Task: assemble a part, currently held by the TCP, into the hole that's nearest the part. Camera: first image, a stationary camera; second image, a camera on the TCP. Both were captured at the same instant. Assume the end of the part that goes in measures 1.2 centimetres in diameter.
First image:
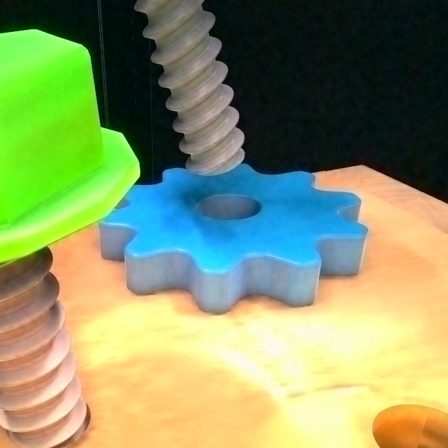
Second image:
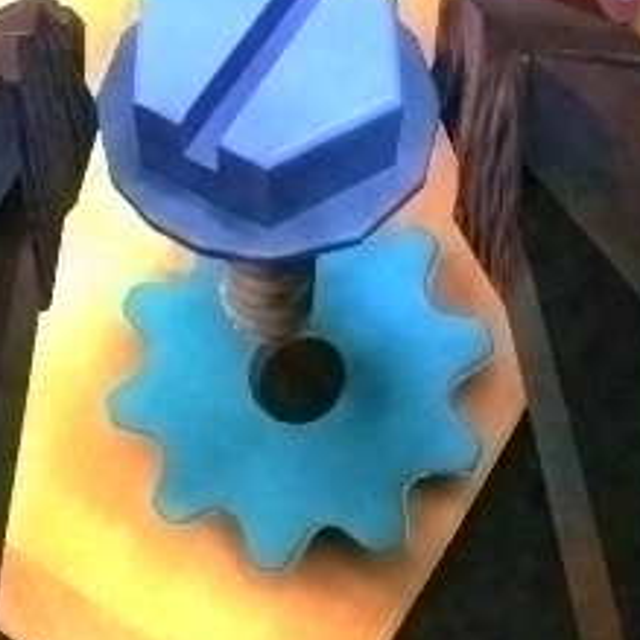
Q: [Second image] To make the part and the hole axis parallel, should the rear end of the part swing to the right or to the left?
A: left
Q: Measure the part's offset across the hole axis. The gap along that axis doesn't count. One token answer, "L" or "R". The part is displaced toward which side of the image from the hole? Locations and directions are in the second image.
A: L
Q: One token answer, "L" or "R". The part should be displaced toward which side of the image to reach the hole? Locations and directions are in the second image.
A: R
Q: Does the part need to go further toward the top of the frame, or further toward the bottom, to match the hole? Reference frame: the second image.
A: Further toward the bottom
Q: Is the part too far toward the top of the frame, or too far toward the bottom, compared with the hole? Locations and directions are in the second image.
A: Too far toward the top
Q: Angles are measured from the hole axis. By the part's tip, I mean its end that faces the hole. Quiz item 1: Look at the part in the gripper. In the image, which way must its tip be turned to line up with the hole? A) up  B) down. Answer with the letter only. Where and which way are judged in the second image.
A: A
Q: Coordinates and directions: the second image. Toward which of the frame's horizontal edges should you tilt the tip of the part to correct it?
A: Toward the top edge
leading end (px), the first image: (215, 164)
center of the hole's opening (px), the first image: (228, 206)
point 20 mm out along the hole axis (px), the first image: (232, 105)
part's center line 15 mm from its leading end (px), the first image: (193, 85)
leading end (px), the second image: (270, 308)
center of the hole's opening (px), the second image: (296, 376)
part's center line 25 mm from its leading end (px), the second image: (272, 217)
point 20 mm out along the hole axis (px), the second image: (274, 359)
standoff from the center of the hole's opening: 11.3 mm
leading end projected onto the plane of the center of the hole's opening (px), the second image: (283, 321)
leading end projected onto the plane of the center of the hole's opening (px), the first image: (214, 221)
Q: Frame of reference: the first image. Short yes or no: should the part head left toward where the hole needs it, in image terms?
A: No
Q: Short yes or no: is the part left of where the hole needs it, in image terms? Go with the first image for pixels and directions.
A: Yes
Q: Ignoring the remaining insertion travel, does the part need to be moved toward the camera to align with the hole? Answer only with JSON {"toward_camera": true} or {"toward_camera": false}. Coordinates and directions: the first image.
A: {"toward_camera": false}
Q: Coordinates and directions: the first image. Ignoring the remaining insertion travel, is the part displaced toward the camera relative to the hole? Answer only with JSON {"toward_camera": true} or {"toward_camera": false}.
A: {"toward_camera": true}
